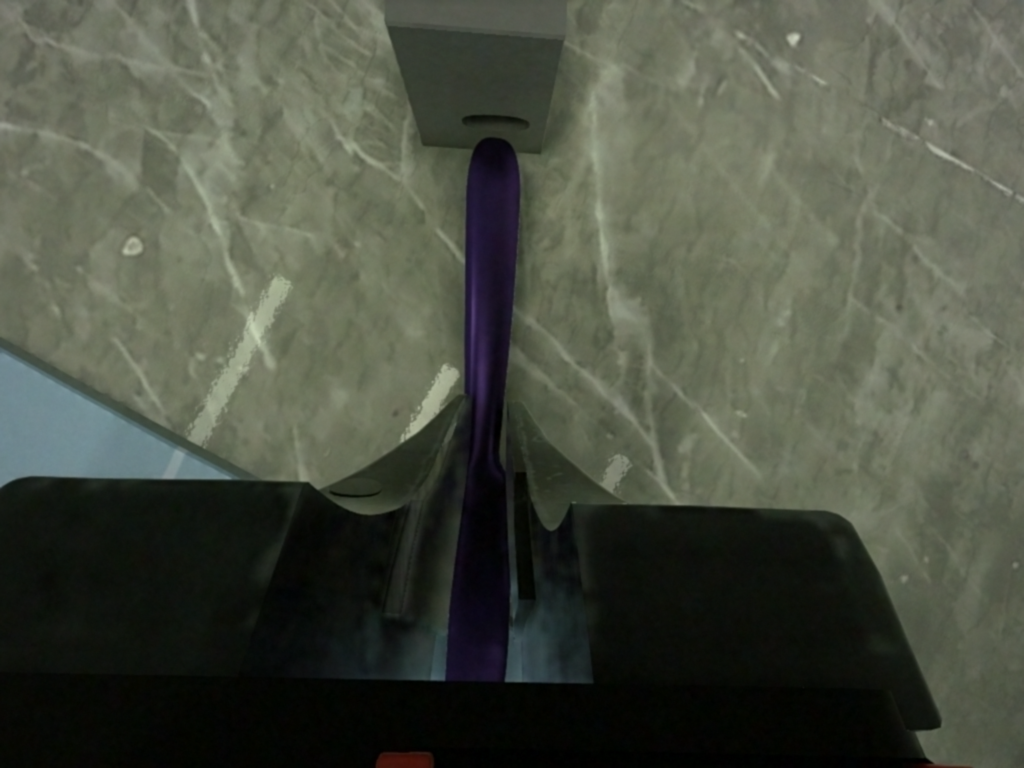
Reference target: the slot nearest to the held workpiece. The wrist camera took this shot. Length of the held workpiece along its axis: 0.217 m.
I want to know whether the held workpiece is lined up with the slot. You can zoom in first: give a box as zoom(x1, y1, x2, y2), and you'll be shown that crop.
zoom(370, 30, 660, 320)
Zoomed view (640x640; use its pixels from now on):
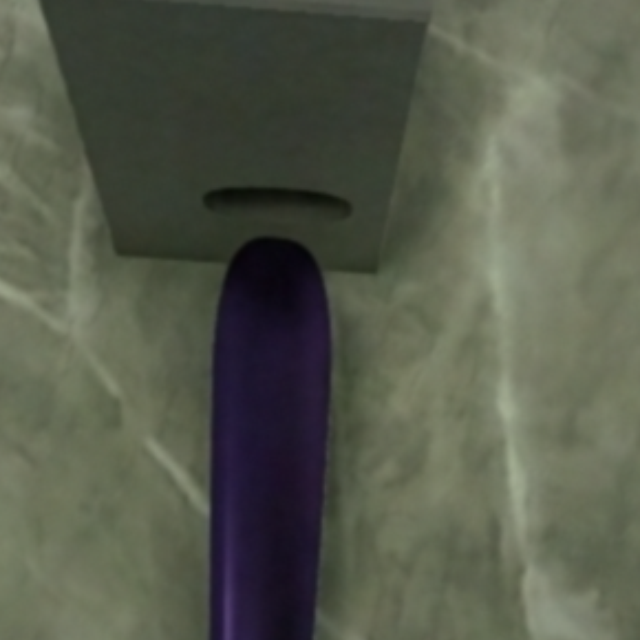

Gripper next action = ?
Shift the held workpiece 4.5 mm away from the camera. Then push it straight in.
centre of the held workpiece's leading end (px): (275, 240)
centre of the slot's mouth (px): (277, 205)
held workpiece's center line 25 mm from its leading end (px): (267, 410)
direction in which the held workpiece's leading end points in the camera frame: [0.04, -1.00, 0.03]
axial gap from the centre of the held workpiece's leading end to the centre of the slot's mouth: 7.5 mm
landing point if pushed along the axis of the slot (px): (278, 188)
